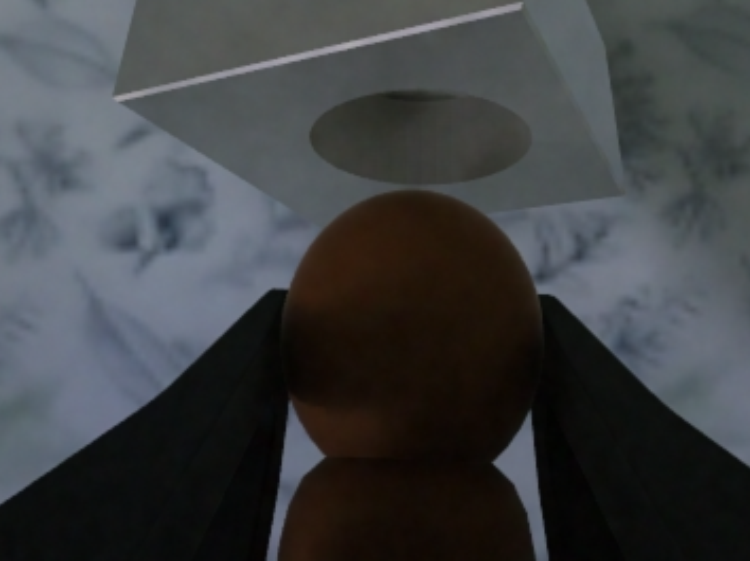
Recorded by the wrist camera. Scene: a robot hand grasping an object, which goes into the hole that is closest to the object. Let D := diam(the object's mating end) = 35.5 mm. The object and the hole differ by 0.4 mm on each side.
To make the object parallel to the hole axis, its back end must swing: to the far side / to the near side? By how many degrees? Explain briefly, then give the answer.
If it were straight, the object would be seen about 69° from end-on
It's seen about 72° from end-on
Its back end leans 72 - 69 = 3° to the far side, so its leading end points to the near side
Answer: near side, 3°
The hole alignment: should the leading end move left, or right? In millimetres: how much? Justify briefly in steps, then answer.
Leading end at [414, 194], hole at [420, 143]
Gap along the axis ≈ 11.4 mm
Pushed straight in, it lands at [415, 126]
Its miss has a component of 4.9 px left
Scale that way ≈ 6.21 px/mm
Offset = 4.9 / 6.21 = 0.8 mm
Answer: right, 0.8 mm
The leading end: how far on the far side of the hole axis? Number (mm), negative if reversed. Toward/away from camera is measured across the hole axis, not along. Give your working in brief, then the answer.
Leading end at [414, 194], hole at [420, 143]
Gap along the axis ≈ 11.4 mm
Pushed straight in, it lands at [415, 126]
Its miss has a component of 16.9 px to the near side
Scale that way ≈ 2.69 px/mm
Offset = 16.9 / 2.69 = 6.3 mm
Answer: -6.3
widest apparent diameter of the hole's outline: 222 px
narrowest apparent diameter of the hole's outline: 95 px
